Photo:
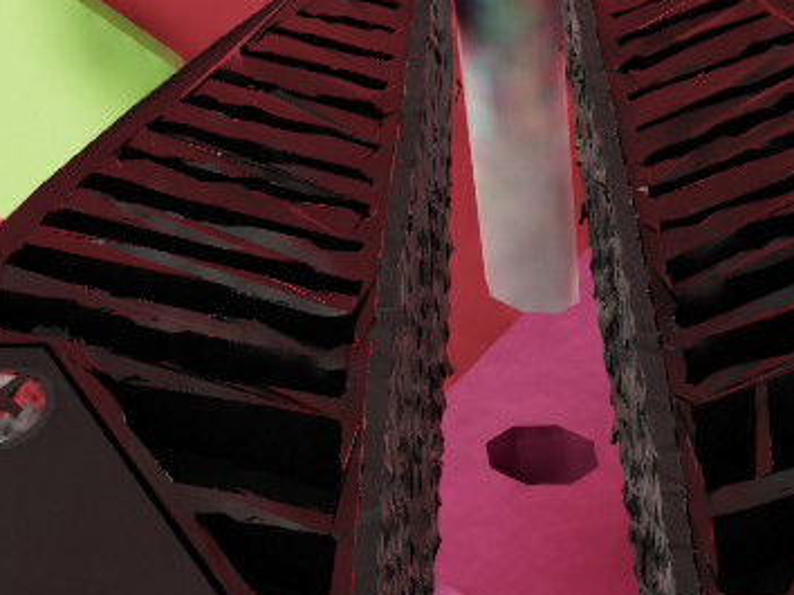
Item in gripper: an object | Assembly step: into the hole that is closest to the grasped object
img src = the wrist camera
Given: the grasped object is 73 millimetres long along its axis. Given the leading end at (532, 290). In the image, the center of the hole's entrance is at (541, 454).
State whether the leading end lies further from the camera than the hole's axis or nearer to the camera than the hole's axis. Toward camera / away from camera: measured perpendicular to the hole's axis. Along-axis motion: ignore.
nearer
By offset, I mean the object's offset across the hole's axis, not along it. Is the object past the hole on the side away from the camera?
No
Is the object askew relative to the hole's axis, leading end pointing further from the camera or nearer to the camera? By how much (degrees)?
7.7° further
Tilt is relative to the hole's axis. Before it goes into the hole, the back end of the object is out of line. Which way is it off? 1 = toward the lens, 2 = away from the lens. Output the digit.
1
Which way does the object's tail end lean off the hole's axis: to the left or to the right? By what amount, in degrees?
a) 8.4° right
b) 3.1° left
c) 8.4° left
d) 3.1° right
d
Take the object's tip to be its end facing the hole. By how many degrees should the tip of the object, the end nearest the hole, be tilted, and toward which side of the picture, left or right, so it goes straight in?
3.1° to the right
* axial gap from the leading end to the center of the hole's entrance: 27.4 mm
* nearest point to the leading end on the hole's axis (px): (509, 255)
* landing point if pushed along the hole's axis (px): (563, 490)
